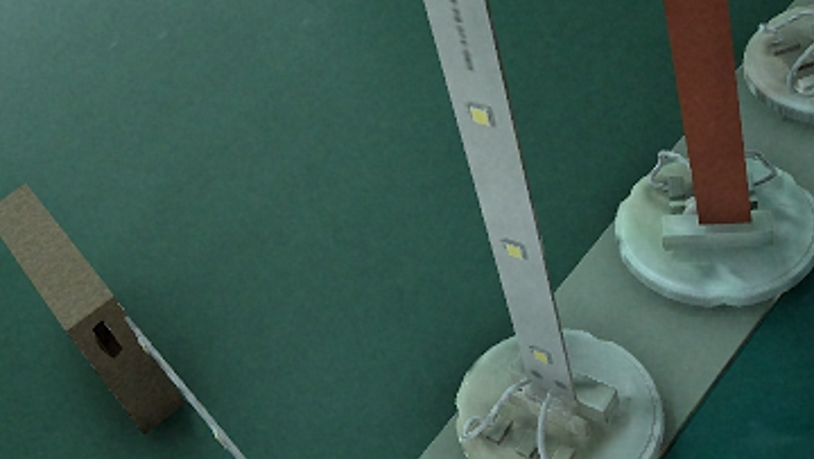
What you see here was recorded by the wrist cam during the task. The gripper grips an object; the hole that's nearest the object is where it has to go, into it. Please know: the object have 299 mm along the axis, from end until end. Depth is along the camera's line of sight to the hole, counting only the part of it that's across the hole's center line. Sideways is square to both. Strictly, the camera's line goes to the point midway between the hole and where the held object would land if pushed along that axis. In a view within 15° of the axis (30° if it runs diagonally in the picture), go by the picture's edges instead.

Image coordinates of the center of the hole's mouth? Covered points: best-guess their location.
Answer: [106, 340]
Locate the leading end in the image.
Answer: [133, 328]
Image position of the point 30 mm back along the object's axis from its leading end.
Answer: [196, 410]
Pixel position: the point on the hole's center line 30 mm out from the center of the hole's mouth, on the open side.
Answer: [166, 424]
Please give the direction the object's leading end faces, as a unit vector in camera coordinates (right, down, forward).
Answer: [-0.46, -0.47, 0.75]
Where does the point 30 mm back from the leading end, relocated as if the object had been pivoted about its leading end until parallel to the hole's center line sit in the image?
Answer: [196, 409]
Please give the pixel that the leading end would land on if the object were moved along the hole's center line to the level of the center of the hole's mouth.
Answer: [133, 327]
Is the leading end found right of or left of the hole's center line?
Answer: right
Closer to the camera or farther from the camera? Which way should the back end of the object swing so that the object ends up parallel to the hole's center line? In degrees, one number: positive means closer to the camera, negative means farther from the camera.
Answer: 0
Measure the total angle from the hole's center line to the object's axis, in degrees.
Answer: 1°
